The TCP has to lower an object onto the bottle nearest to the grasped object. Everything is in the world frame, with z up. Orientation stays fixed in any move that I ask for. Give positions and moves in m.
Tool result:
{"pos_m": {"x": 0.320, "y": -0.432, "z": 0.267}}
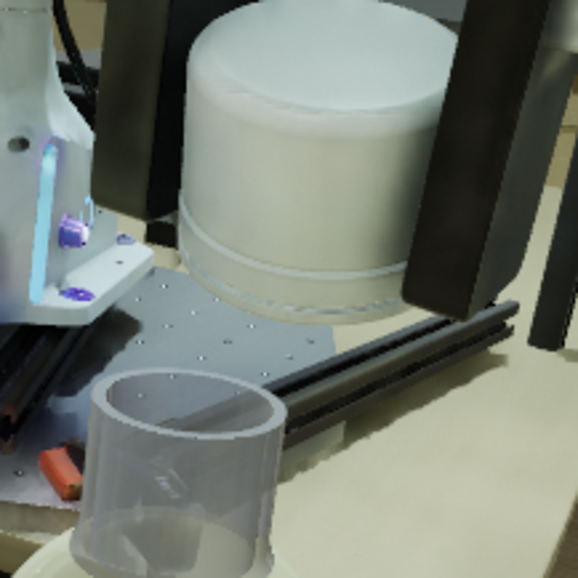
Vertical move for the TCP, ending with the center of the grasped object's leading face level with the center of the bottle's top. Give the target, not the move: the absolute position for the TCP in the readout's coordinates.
{"x": 0.320, "y": -0.432, "z": 0.244}
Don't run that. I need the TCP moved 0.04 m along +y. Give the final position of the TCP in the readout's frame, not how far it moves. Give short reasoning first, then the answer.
Now at {"x": 0.320, "y": -0.432, "z": 0.267}
Move by {"x": 0.000, "y": 0.040, "z": 0.000}
x: 0.320 + 0.000 = 0.320
y: -0.432 + 0.040 = -0.392
z: 0.267 + 0.000 = 0.267
Answer: {"x": 0.320, "y": -0.392, "z": 0.267}
